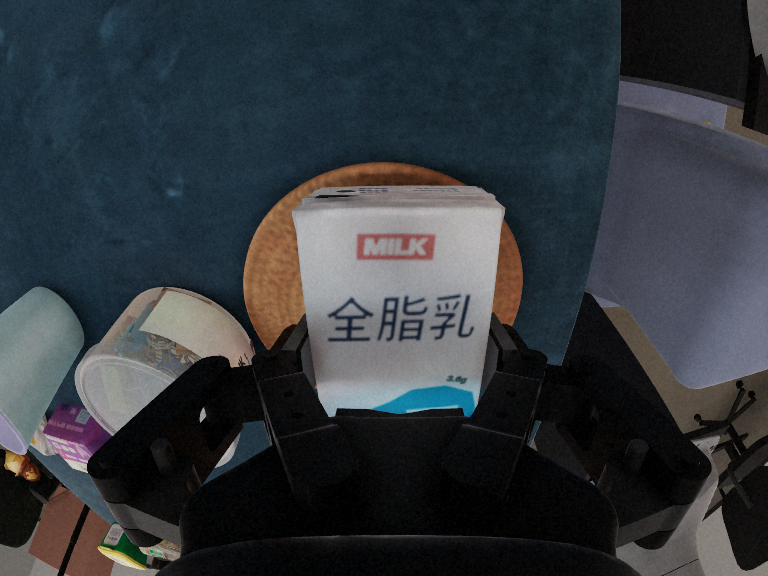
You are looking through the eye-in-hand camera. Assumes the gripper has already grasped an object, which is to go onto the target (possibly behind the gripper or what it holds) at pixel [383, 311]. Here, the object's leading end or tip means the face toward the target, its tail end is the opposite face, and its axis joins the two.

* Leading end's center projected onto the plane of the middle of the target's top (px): [396, 275]
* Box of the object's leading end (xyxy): [318, 185, 477, 393]
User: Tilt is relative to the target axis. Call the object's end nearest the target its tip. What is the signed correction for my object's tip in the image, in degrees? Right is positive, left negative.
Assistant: -2°
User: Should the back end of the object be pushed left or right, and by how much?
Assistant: Right, 2°
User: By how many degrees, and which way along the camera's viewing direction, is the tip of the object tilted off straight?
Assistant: 7° away from the camera
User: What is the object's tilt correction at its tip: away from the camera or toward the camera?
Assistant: The tip needs 7° toward the camera.
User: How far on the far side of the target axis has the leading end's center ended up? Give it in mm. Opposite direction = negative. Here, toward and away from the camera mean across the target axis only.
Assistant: -21.5
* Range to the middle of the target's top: 20.0 cm
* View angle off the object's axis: 28°
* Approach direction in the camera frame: [-0.01, -0.55, 0.84]
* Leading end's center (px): [398, 304]
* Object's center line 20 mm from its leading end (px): [398, 328]
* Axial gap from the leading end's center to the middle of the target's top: 24.7 mm
